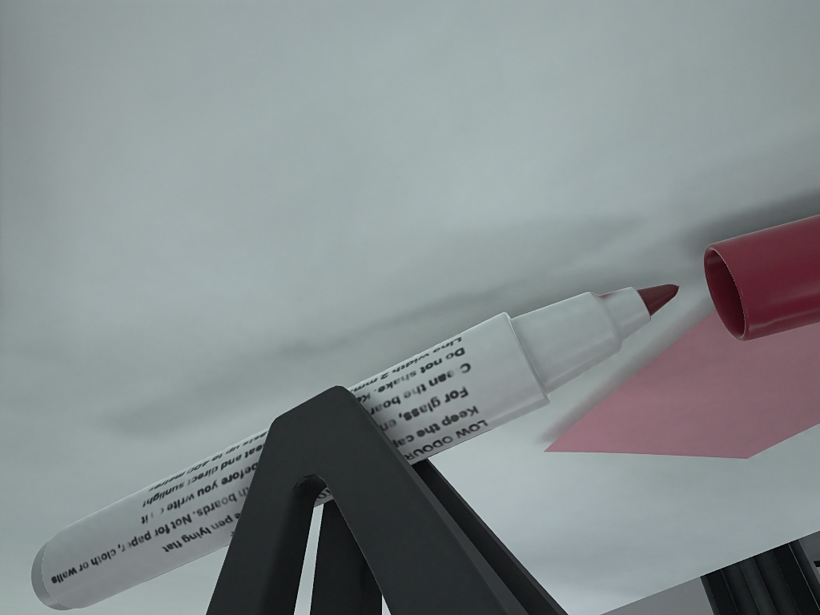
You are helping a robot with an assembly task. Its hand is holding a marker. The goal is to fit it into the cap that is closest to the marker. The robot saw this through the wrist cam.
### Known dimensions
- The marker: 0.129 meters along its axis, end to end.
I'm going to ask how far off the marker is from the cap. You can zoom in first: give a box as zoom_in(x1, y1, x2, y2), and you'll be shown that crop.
zoom_in(480, 100, 790, 410)
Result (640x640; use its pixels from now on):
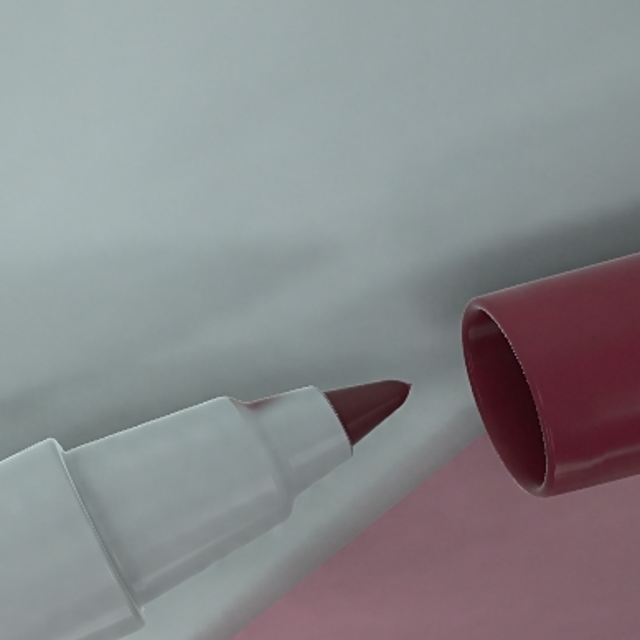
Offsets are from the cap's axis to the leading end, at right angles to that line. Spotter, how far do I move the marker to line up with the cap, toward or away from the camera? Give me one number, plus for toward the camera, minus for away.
-3.1 mm
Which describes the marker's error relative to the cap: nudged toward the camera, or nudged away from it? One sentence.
It's nudged toward the camera.
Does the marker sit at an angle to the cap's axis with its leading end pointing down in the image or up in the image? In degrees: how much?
10° up
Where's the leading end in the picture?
(411, 384)
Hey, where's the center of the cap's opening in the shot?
(501, 398)
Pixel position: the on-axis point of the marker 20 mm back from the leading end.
(159, 501)
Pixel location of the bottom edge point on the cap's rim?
(532, 488)
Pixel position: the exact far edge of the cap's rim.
(477, 403)
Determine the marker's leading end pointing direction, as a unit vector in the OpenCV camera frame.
[0.87, -0.45, -0.21]
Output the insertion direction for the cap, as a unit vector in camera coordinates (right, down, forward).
[0.92, -0.28, -0.28]
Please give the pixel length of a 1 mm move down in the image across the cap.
13.6
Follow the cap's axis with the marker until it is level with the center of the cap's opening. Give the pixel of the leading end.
(501, 359)
